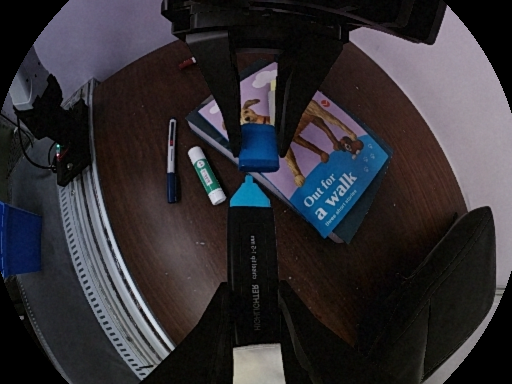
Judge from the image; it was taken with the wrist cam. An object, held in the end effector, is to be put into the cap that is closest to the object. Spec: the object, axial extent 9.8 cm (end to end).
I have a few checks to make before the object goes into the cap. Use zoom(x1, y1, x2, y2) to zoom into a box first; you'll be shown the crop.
zoom(210, 130, 320, 240)
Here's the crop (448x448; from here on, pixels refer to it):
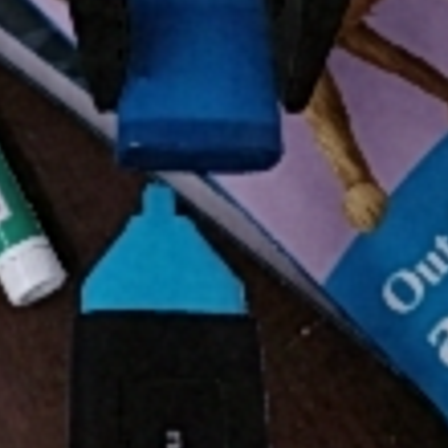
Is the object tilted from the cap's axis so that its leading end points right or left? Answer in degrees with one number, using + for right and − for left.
-1
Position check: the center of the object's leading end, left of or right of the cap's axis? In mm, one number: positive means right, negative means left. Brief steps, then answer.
Leading end at (158, 185), cap at (199, 159)
Gap along the axis ≈ 4.0 mm
Pushed straight in, it lands at (158, 161)
Its miss has a component of 41.7 px left
Scale that way ≈ 6.2 px/mm
Offset = 41.7 / 6.2 = 6.7 mm
=> -6.7
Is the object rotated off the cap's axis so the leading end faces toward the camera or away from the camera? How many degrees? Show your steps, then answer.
If it were straight, the object would be seen about 73° from end-on
It's seen about 55° from end-on
Its rear end leans 73 - 55 = 18° toward the camera, so its leading end points away from the camera
=> away, 18°
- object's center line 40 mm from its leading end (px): (167, 428)
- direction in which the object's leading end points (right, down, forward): [-0.05, -0.86, 0.50]
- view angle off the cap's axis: 71°
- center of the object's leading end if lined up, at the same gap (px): (200, 183)
